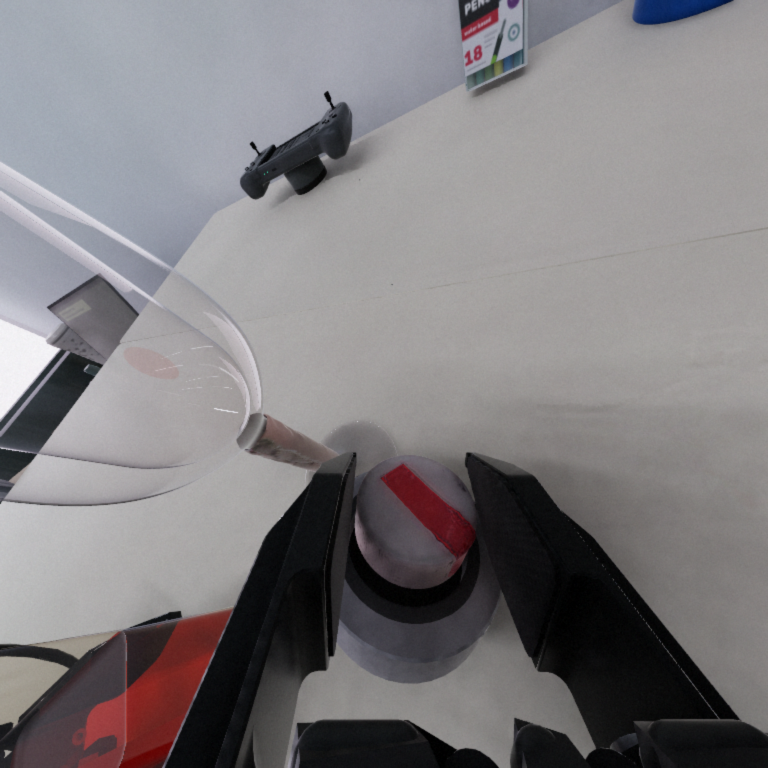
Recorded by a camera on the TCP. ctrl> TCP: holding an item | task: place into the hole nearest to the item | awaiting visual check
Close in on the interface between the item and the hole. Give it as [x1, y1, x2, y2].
[310, 400, 560, 650]
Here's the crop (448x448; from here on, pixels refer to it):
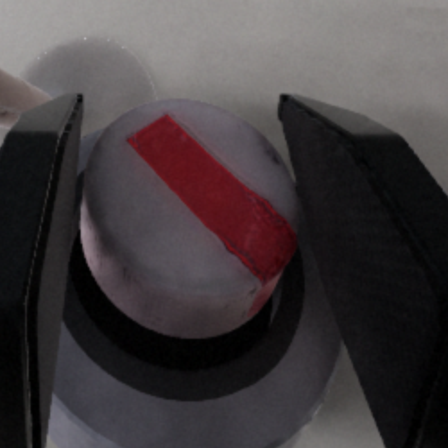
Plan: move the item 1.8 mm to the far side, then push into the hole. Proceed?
No. That move goes the wrong way. Swing the item's back end 3 deg to the far side, pivoting on its leading end. Move the item 1.8 mm to the near side. Then guide it straight in.
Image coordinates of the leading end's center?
(180, 221)
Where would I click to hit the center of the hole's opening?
(175, 243)
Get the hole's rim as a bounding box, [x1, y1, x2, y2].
[68, 154, 283, 370]
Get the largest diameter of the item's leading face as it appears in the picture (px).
214 px
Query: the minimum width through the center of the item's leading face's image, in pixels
188 px
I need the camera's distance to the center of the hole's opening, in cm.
11.2 cm
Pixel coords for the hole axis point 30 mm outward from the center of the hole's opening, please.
(194, 139)
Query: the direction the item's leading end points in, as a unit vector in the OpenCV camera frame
[-0.08, 0.82, 0.57]
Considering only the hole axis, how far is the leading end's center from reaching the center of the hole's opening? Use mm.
4.6 mm
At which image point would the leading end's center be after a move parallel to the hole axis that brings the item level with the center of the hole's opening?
(177, 235)
